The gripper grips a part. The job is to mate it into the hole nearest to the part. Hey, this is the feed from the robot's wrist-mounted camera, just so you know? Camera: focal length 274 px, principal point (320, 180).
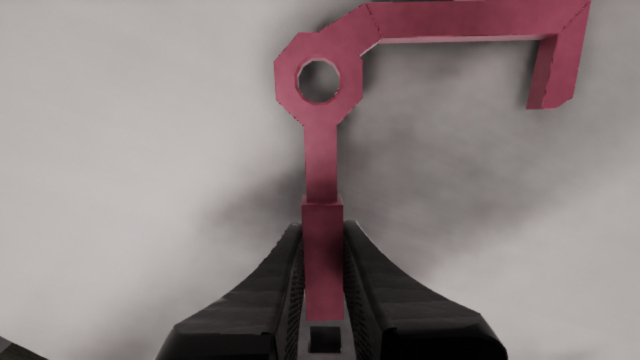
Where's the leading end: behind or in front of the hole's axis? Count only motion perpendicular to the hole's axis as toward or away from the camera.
In front

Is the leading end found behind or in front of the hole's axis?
In front

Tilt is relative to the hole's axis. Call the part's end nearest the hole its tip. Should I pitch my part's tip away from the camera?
Yes.

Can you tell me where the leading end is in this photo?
(324, 309)

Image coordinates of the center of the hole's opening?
(324, 339)

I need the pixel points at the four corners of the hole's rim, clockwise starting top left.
(309, 326), (340, 326), (341, 353), (307, 352)

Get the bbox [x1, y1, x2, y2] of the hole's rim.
[307, 326, 341, 353]

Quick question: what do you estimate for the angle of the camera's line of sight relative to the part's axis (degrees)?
50.8 degrees

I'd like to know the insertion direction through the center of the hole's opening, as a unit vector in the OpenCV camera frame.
[0.03, 0.92, 0.40]

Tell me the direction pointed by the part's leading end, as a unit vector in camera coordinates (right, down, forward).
[0.03, 0.97, 0.24]

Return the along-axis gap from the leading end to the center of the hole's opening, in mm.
29.7 mm

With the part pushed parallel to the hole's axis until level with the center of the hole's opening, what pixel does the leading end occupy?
(325, 353)
